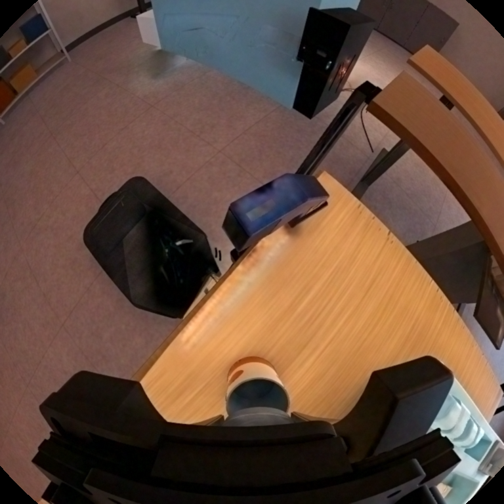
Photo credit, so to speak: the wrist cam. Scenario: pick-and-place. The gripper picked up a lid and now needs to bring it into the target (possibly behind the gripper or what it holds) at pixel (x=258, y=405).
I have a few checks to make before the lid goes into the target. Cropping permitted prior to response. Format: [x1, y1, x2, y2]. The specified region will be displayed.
[190, 380, 310, 500]
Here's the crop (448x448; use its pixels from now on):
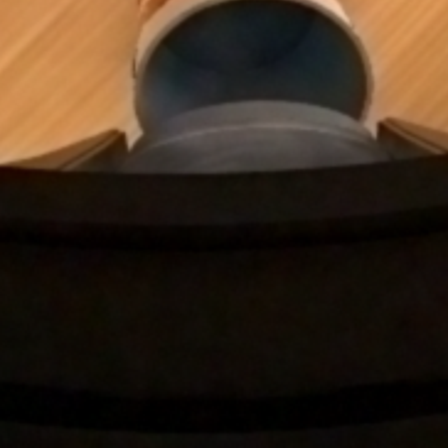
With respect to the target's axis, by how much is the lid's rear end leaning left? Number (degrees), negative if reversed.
7
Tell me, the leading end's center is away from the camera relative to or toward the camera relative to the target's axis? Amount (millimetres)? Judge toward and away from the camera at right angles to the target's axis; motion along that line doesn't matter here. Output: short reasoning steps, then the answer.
Leading end at (253, 166), target at (254, 96)
Gap along the axis ≈ 19.5 mm
Pushed straight in, it lands at (243, 115)
Its miss has a component of 17.3 px away from the camera
Scale that way ≈ 4.44 px/mm
Offset = 17.3 / 4.44 = 3.9 mm
So: 3.9 mm away
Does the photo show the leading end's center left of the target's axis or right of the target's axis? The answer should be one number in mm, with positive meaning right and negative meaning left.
-2.7
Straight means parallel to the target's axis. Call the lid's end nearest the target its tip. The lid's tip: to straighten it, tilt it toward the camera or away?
Away, by 26°.
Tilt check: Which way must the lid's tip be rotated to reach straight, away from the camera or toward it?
The tip must be rotated 26° away from the camera.
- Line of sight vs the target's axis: 27°
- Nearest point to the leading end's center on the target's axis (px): (266, 145)
